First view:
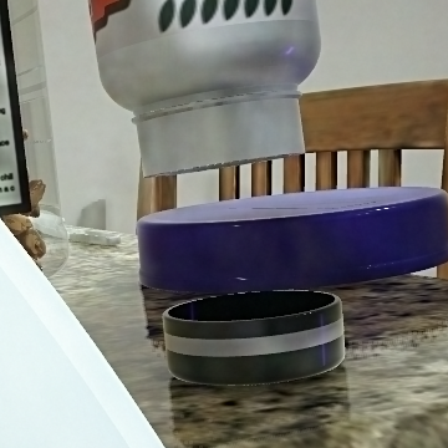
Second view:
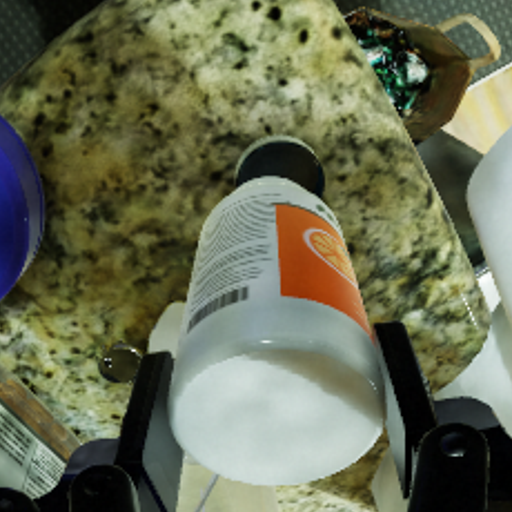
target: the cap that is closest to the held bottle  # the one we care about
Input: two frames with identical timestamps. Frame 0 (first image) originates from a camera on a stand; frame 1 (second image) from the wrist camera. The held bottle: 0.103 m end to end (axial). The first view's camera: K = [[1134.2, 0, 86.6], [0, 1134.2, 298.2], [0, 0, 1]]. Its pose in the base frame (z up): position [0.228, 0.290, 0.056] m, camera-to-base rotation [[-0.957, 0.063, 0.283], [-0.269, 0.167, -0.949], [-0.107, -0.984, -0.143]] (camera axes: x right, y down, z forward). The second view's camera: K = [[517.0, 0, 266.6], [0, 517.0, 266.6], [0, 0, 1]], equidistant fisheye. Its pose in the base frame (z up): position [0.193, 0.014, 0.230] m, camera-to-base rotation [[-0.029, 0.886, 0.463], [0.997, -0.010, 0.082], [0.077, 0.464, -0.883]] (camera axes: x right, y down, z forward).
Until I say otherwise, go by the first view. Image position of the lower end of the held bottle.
(223, 165)
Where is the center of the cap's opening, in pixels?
(250, 305)
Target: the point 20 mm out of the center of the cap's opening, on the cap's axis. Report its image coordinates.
(242, 216)
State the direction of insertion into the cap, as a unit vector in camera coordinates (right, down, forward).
[0.11, 0.98, 0.14]
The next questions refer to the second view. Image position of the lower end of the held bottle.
(270, 221)
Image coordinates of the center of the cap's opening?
(280, 184)
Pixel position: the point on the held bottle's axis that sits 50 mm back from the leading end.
(273, 293)
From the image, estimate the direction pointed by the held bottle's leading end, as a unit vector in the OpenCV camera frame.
[-0.01, -0.51, 0.86]
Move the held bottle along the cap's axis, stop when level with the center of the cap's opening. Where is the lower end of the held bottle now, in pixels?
(264, 194)
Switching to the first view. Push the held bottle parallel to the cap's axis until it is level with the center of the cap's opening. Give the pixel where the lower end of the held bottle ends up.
(236, 300)
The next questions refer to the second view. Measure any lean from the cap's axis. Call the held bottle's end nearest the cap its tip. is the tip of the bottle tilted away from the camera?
no
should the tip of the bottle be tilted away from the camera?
yes
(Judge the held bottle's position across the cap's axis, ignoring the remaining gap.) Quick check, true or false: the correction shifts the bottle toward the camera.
True
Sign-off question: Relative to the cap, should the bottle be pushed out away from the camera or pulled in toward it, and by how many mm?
In toward the camera, 2 mm
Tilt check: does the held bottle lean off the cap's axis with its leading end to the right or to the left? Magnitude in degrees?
Right, 4°
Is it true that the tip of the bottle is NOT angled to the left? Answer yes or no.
yes
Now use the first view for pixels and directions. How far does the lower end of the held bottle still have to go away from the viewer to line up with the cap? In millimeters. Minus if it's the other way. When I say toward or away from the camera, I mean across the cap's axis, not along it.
-8
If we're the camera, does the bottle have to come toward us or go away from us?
toward us
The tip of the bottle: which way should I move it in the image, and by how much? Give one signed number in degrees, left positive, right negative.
3°
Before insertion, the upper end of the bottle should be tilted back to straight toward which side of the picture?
Right
